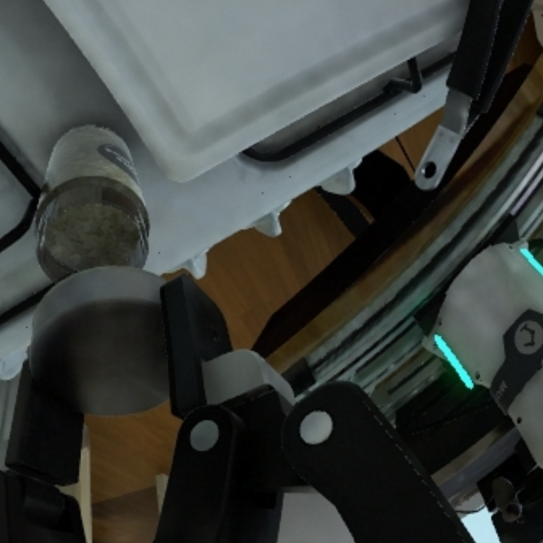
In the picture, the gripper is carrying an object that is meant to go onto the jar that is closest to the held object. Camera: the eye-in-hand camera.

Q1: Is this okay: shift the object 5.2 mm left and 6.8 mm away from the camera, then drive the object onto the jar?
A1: No. That move goes the wrong way. Tilt the object's tail end 2 degrees away from the camera, pivoting on its leading end. Move the object 5.2 mm left and 6.8 mm towards the camera. Then slide it straight on.
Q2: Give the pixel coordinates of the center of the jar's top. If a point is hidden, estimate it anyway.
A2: (92,251)
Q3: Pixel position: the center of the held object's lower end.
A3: (112,332)
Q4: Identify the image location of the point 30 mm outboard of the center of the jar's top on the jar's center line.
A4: (93,308)
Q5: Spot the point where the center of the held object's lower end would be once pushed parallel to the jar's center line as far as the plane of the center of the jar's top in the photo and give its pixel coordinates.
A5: (108,267)
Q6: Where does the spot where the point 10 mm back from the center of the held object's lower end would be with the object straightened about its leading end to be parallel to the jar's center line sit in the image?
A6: (114,358)
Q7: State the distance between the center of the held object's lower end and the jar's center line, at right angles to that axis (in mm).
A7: 8.6
